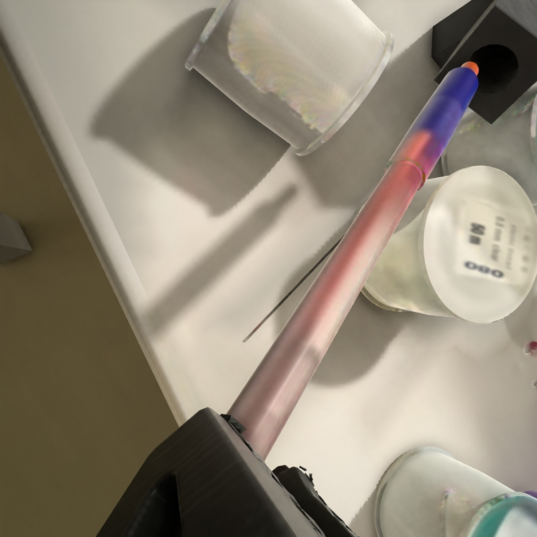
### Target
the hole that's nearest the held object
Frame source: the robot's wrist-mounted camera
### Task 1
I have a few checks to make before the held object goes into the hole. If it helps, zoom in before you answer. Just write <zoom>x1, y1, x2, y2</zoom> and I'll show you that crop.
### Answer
<zoom>387, 0, 537, 150</zoom>
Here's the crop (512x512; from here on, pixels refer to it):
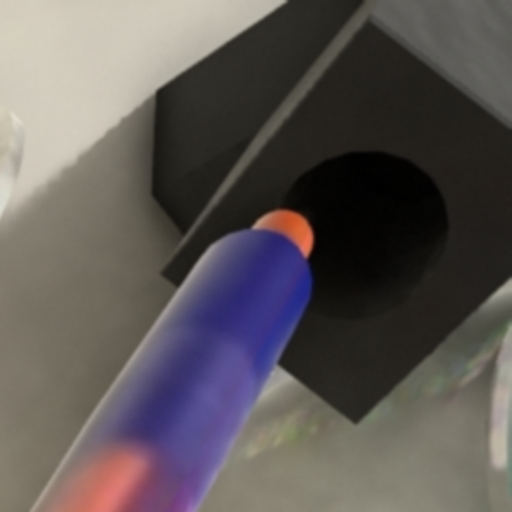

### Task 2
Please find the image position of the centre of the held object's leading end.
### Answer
[284, 235]

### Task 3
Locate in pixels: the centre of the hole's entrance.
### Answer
[355, 238]

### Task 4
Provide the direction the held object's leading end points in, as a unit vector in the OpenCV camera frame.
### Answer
[0.49, -0.65, 0.58]

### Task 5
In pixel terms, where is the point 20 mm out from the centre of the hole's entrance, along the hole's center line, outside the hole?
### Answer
[304, 330]

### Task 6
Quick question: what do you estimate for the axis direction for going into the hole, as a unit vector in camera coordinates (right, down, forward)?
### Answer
[0.50, -0.65, 0.57]

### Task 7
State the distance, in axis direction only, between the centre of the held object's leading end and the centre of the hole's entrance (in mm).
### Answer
9.2

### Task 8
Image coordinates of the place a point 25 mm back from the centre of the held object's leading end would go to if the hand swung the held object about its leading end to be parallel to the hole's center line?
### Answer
[208, 356]

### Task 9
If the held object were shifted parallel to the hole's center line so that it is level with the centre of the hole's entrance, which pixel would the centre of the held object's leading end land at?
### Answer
[308, 195]

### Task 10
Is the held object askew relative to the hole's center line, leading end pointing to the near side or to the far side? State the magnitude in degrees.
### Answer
0.6 degrees to the far side

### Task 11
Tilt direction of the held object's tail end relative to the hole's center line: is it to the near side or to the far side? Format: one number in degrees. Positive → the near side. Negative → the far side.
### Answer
0.6

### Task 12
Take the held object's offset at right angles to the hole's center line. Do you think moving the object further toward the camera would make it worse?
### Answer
Yes

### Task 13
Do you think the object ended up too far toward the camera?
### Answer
Yes
